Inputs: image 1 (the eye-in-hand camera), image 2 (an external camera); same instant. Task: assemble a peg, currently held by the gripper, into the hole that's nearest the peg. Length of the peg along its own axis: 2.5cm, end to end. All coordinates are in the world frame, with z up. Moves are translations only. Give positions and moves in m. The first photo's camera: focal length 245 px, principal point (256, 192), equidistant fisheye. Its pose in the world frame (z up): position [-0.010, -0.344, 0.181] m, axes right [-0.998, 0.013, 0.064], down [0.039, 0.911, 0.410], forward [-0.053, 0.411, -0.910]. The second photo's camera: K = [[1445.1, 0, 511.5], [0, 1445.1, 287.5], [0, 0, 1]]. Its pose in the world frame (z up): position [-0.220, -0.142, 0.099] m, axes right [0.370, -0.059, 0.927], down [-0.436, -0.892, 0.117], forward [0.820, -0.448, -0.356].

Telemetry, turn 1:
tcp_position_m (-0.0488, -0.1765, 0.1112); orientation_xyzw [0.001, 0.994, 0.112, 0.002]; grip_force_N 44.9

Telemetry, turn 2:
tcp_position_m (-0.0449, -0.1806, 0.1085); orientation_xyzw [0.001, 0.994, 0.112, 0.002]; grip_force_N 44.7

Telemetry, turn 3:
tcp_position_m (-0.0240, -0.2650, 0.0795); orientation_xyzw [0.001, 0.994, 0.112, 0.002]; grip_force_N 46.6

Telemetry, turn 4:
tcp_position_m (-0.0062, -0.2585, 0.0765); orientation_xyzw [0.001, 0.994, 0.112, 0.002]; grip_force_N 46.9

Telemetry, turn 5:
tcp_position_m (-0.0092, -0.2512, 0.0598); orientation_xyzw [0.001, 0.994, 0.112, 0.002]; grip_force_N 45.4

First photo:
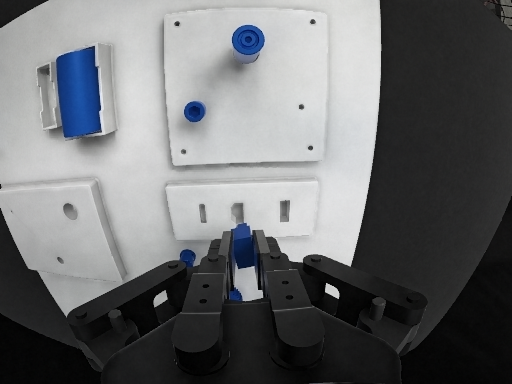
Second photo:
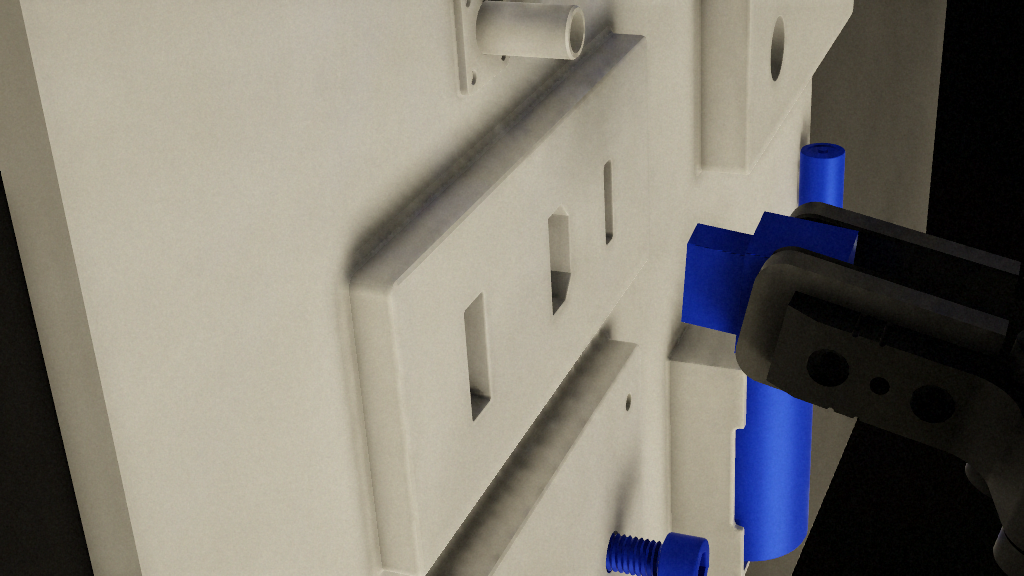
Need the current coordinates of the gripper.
(-0.0092, -0.2512, 0.0598)
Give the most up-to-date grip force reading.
45.4 N
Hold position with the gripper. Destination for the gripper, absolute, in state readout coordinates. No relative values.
(-0.0092, -0.2512, 0.0598)
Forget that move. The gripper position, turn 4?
(-0.0062, -0.2585, 0.0765)
